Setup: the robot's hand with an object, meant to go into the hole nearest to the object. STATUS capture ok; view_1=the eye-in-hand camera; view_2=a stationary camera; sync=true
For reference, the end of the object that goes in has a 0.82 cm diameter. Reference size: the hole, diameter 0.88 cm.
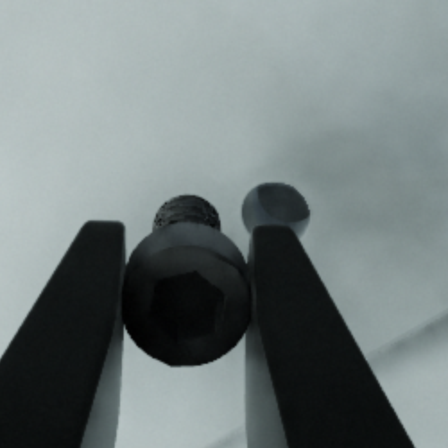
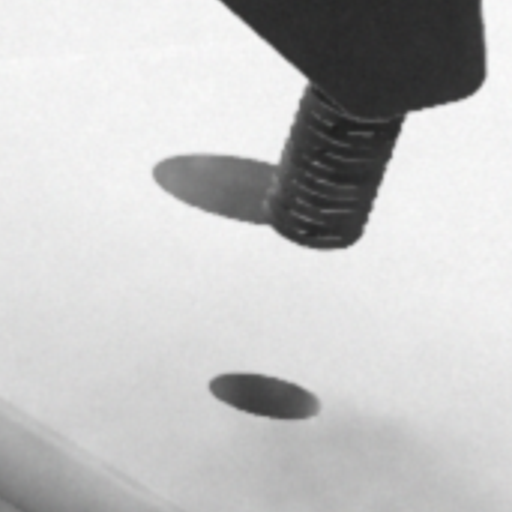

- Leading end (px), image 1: (186, 225)
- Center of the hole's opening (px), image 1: (275, 214)
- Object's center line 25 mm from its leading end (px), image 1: (186, 296)
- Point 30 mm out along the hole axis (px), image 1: (221, 309)
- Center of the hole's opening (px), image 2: (266, 394)
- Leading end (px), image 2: (312, 221)
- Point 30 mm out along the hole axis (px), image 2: (343, 36)
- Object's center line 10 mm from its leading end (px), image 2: (348, 121)
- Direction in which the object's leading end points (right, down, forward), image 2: [-0.31, 0.79, 0.53]
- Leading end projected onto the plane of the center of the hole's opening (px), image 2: (282, 358)
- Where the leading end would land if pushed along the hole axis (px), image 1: (210, 195)
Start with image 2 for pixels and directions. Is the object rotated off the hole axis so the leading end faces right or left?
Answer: Left
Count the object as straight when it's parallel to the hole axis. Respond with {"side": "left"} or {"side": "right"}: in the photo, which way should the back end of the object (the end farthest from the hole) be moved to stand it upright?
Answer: {"side": "left"}
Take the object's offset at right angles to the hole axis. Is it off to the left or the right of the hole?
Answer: right
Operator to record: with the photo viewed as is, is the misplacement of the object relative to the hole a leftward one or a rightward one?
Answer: Rightward
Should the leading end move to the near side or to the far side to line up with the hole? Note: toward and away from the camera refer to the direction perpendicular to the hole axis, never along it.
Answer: Near side
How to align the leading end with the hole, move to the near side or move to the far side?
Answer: Near side
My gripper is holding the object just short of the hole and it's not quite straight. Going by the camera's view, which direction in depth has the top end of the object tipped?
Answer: Toward the camera
